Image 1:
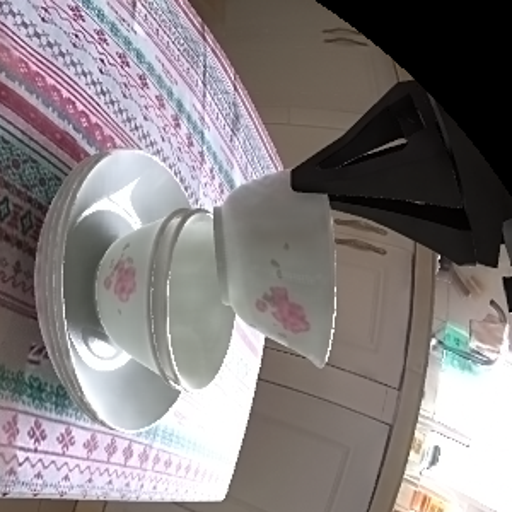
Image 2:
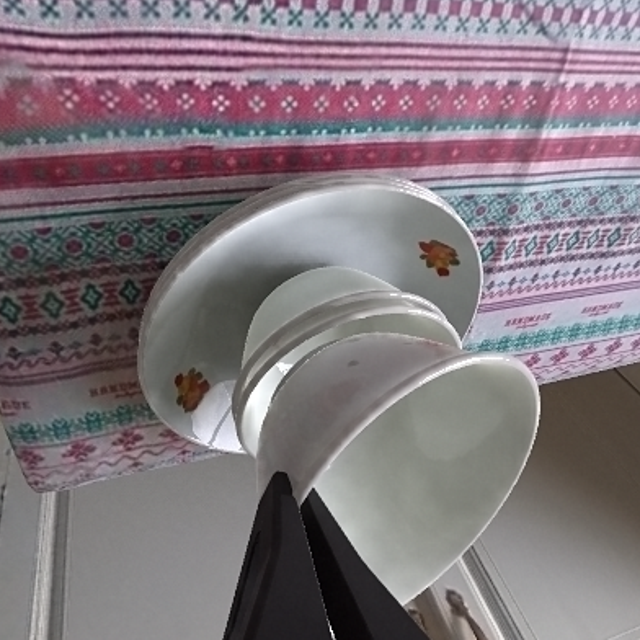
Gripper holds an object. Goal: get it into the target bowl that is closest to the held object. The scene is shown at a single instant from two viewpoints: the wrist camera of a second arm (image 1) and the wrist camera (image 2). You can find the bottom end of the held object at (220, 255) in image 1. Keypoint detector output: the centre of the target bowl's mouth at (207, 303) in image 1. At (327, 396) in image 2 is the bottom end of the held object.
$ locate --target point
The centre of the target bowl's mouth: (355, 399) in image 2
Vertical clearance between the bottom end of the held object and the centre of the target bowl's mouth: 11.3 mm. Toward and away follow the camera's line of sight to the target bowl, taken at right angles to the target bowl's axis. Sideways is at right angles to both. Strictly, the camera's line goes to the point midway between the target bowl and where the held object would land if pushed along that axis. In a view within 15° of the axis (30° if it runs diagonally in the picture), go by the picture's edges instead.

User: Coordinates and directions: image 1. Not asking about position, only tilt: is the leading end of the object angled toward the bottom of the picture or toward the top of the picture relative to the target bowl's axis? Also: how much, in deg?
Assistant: down, 4.4°
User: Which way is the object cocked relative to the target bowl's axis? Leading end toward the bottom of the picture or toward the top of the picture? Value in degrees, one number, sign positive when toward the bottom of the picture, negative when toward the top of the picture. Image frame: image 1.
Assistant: 4.4
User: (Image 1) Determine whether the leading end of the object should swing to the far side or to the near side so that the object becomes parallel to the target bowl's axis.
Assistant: far side
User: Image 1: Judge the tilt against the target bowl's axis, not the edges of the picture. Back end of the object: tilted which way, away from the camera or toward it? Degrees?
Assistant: Away from the camera, 14.8°
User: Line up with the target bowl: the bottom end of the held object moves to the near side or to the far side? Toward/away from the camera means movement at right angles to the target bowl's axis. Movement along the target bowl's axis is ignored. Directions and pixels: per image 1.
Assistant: far side
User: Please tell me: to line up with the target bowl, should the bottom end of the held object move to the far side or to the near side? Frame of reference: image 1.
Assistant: far side
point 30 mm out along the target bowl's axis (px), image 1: (257, 311)
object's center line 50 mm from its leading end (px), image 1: (313, 262)
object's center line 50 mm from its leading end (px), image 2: (412, 494)
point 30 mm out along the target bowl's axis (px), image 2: (383, 459)
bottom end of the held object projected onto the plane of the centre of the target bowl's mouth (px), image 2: (318, 375)
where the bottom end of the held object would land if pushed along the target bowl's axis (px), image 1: (200, 253)
